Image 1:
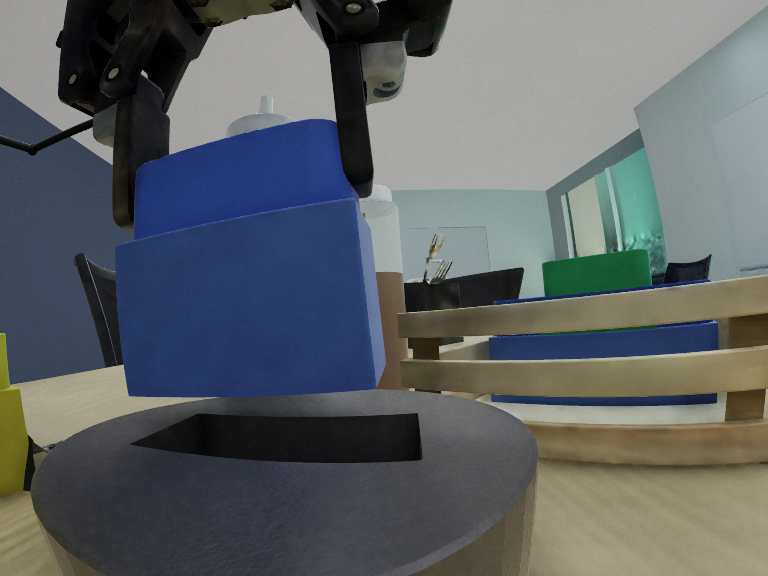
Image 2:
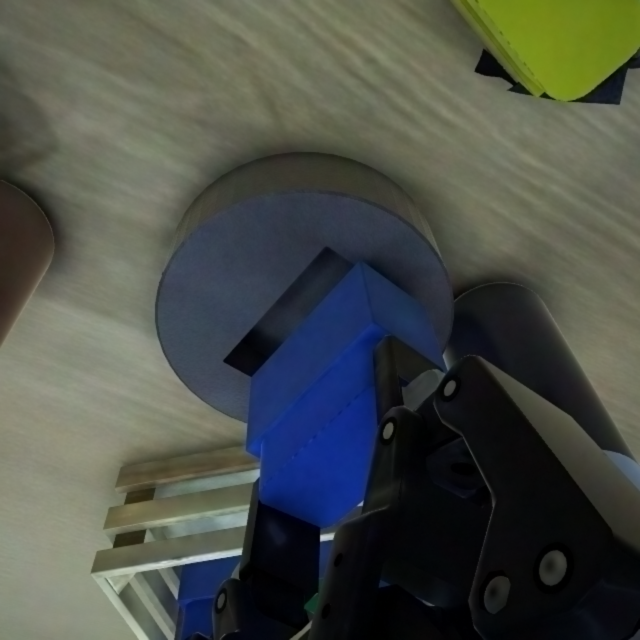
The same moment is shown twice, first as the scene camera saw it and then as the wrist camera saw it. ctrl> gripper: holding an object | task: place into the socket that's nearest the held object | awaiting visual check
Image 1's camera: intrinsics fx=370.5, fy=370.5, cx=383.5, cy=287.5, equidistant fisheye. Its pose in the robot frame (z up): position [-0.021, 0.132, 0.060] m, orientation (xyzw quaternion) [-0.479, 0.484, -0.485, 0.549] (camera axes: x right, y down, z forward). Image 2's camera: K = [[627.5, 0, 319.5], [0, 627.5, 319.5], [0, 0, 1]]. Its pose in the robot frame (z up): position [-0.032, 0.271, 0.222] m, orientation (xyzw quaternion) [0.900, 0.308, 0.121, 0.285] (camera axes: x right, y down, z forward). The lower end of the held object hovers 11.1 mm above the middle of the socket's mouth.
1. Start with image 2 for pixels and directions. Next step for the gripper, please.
Tilt the object's back end 3° away from the camera, pivoting on its leading end. Move the object 10.4 mm left. Then guide it straight in.
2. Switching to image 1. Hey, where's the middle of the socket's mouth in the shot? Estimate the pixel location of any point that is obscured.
(279,434)
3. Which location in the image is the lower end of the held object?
(258,382)
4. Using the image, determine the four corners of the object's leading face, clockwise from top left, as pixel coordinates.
(127,396), (190,375), (386,363), (376,389)
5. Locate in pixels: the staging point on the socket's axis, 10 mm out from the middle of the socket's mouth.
(274,393)
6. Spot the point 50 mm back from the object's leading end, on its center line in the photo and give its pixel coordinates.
(241,188)
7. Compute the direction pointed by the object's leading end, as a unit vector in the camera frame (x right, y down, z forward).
[0.11, 0.99, -0.04]
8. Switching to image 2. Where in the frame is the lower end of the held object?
(335,344)
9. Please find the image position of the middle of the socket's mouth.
(306,328)
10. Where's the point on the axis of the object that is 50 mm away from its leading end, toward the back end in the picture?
(346,441)
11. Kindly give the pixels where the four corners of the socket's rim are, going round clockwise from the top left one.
(326,245), (395,293), (289,397), (222,361)
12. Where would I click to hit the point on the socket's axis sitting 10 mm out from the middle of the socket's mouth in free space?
(306,344)
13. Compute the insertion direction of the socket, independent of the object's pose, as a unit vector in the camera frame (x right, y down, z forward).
[-0.04, -0.59, 0.81]
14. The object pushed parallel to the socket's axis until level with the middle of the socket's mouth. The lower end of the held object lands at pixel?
(333,325)
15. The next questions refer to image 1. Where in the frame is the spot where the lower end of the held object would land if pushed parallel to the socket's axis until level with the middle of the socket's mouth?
(263,425)
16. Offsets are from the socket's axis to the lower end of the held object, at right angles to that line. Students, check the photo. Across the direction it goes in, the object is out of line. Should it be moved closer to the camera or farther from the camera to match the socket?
Closer
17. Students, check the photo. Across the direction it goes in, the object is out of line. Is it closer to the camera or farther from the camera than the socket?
Farther
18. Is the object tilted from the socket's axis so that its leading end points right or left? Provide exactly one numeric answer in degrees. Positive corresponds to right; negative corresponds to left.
3
